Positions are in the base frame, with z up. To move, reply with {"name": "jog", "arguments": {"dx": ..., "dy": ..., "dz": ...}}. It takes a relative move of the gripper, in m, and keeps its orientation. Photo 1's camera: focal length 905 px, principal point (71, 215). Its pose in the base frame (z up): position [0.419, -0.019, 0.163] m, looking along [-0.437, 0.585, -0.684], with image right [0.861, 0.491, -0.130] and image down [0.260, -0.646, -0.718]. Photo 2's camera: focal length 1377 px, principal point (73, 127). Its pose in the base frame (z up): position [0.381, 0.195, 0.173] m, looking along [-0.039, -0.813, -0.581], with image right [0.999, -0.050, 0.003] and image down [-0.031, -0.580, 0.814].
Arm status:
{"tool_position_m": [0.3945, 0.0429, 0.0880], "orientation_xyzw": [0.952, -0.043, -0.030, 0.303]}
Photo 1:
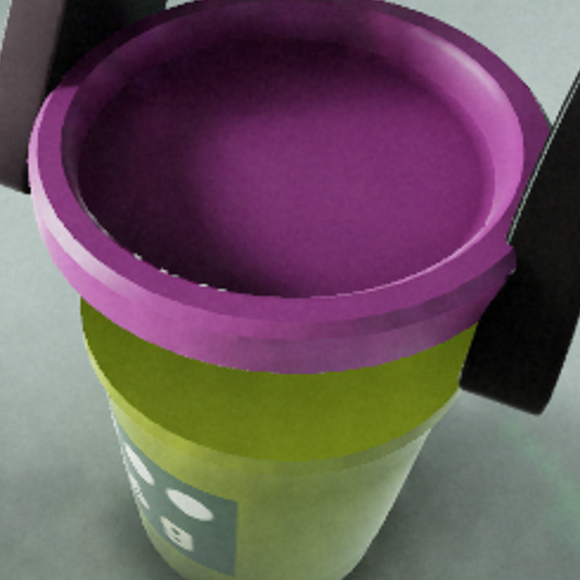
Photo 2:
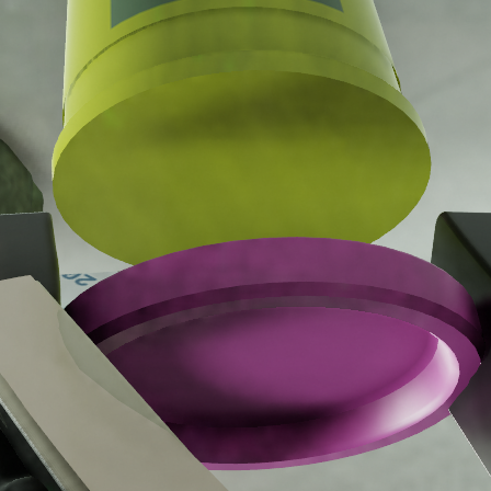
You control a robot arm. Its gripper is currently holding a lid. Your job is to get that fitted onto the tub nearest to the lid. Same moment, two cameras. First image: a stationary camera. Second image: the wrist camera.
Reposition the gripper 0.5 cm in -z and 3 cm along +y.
{"name": "jog", "arguments": {"dx": 0.0000, "dy": 0.0300, "dz": -0.0050}}
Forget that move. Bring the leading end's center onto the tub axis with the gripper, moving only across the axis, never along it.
{"name": "jog", "arguments": {"dx": -0.0007, "dy": 0.0021, "dz": 0.0000}}
